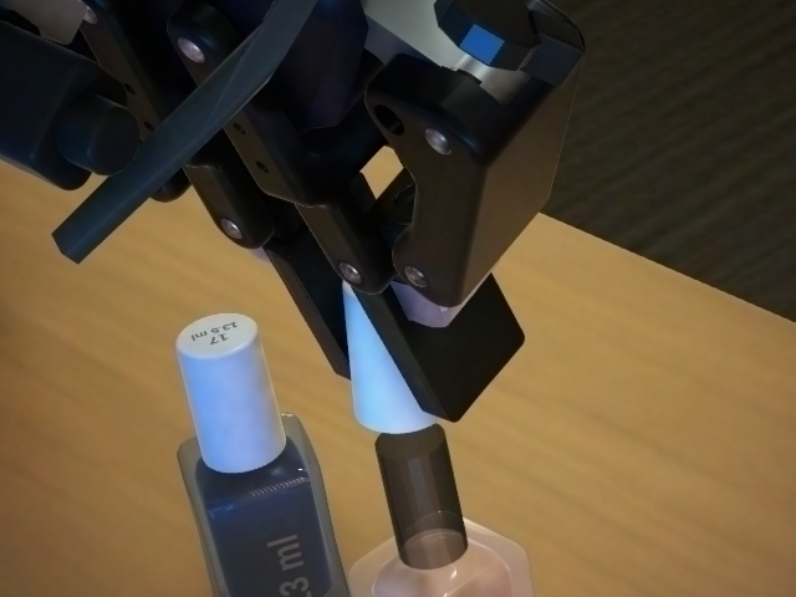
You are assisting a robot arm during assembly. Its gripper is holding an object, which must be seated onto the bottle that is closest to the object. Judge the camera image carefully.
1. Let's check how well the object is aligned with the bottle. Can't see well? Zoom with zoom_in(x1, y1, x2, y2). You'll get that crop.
zoom_in(330, 340, 490, 500)
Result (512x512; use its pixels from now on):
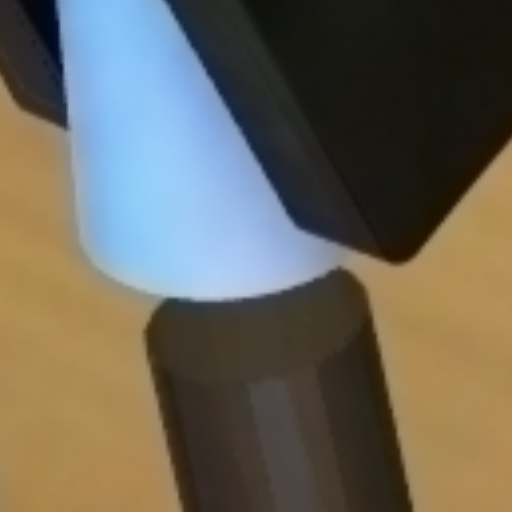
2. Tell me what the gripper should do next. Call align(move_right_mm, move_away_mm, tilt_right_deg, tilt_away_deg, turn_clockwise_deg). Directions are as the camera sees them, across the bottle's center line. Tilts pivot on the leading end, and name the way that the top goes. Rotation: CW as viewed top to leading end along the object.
align(0.3, 0.4, -6, -1, 0)
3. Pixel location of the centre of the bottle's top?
[256, 318]
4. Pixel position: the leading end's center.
[229, 221]
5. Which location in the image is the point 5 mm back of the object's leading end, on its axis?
[222, 146]
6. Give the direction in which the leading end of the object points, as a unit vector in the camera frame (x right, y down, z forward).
[0.09, 0.87, 0.49]
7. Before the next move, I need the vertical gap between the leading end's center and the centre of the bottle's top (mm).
7.1
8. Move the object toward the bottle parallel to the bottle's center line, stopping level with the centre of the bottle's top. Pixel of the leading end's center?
[251, 323]
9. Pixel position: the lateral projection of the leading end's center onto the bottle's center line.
[234, 217]
